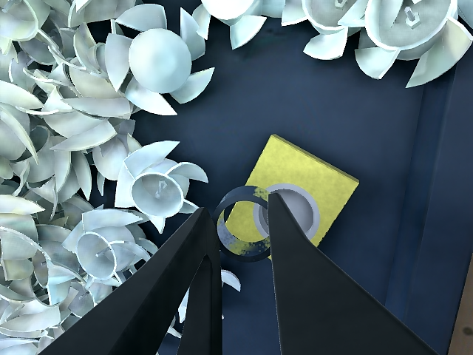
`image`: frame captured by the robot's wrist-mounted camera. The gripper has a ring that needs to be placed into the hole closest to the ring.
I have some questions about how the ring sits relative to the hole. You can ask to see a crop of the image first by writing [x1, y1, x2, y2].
[180, 160, 340, 320]
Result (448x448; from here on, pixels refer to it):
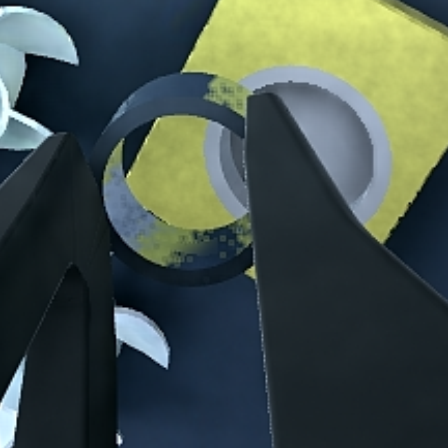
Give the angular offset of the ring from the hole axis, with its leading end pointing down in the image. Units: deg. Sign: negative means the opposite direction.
-1.8
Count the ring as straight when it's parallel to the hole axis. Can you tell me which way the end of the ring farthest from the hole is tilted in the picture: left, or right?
Right
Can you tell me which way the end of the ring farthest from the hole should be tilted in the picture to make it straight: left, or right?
Left
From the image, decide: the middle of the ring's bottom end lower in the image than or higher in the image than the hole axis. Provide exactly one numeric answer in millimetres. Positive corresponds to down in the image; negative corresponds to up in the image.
-9.1
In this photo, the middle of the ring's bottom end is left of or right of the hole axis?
Left
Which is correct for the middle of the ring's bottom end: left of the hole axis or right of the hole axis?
Left
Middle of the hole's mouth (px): (294, 157)
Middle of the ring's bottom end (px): (194, 160)
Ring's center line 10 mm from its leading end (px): (185, 190)
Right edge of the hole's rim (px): (374, 165)
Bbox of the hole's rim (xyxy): [219, 81, 373, 231]
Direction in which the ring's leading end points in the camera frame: [0.15, -0.22, 0.96]
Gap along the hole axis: 33.3 mm
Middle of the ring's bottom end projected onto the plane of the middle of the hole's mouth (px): (256, 99)
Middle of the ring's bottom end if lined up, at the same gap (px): (242, 234)
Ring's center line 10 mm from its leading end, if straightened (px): (169, 186)
